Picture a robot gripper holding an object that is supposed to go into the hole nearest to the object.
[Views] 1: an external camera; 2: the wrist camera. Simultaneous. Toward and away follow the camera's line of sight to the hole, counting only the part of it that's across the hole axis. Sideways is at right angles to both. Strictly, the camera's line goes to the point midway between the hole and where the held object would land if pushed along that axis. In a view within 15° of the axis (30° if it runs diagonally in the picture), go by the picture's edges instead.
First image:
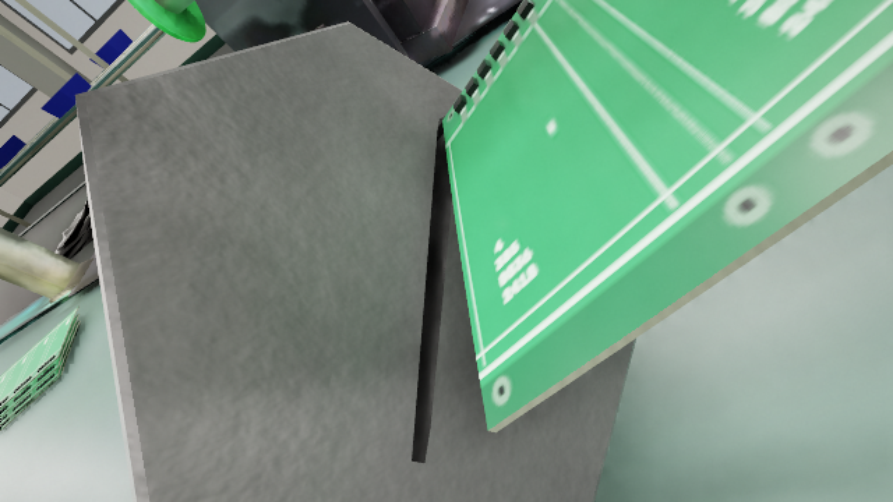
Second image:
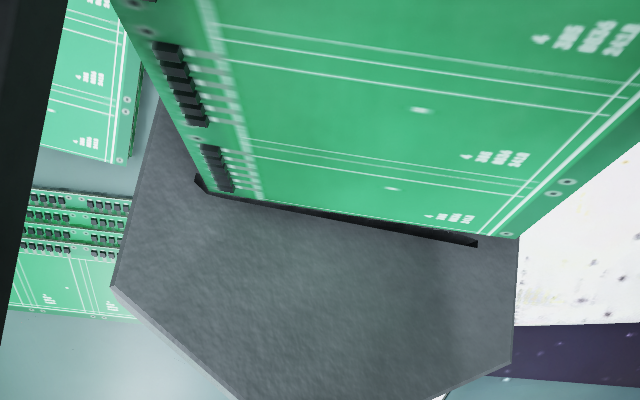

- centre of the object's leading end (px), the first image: [458, 219]
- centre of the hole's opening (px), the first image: [440, 244]
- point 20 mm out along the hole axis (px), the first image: [499, 193]
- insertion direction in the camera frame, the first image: [-0.53, 0.44, 0.72]
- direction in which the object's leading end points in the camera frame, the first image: [-0.55, 0.64, 0.54]
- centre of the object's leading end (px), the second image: [360, 213]
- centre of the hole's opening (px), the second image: [343, 212]
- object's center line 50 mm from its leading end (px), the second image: [380, 134]
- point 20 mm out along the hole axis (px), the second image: [368, 193]
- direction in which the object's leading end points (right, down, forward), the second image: [-0.01, 0.31, 0.95]
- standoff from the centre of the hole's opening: 11.1 mm
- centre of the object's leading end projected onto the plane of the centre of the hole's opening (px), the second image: [347, 222]
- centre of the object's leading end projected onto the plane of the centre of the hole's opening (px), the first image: [428, 246]

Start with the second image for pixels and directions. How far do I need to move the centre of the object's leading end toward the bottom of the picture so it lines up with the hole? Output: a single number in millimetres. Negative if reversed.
-2.9

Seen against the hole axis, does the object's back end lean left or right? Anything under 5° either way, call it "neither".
left

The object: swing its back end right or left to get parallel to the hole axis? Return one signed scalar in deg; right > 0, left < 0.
15

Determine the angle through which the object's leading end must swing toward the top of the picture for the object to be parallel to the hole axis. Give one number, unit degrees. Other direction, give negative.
3

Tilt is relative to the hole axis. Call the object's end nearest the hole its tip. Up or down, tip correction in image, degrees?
Up 3°

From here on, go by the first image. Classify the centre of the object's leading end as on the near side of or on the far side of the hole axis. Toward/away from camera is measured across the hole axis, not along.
near side

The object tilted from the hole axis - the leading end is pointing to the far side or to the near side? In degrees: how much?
near side, 13°

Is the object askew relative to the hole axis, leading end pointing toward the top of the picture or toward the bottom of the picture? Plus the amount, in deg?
down, 8°

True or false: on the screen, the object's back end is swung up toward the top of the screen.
True
